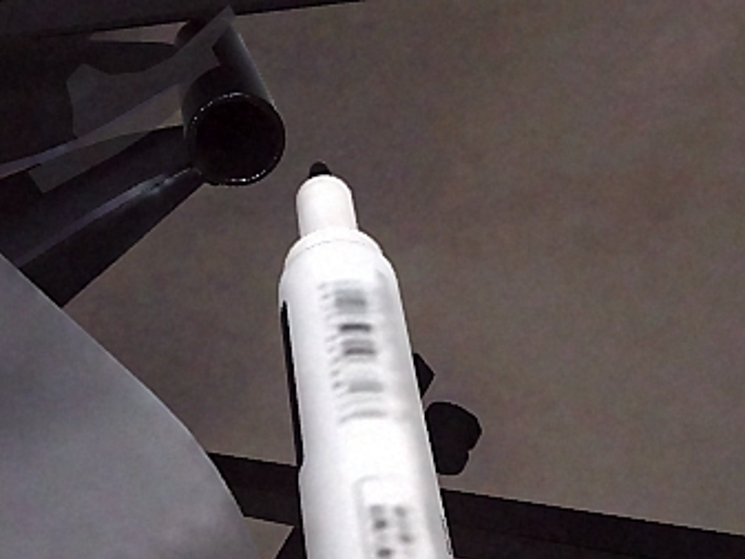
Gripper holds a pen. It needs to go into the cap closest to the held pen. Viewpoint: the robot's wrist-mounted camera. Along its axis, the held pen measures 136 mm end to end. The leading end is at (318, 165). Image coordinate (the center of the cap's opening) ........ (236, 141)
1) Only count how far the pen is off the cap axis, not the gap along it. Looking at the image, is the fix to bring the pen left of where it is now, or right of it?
The fix is to bring it left.

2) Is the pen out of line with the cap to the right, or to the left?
right

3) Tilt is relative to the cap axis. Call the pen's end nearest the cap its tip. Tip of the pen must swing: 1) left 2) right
1

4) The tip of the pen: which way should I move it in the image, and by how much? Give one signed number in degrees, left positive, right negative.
8°

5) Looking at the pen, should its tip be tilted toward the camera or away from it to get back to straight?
away

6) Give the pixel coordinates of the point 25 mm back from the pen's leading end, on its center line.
(336, 278)

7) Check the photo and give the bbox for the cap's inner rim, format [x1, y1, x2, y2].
[195, 102, 276, 179]

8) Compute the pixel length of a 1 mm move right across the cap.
7.0

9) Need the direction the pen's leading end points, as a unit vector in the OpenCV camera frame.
[-0.14, -0.73, 0.67]

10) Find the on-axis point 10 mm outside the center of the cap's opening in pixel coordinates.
(246, 170)

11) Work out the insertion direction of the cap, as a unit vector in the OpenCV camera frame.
[-0.24, -0.59, 0.77]

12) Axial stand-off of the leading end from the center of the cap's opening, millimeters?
15 mm

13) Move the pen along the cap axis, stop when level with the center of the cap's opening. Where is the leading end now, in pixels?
(300, 123)
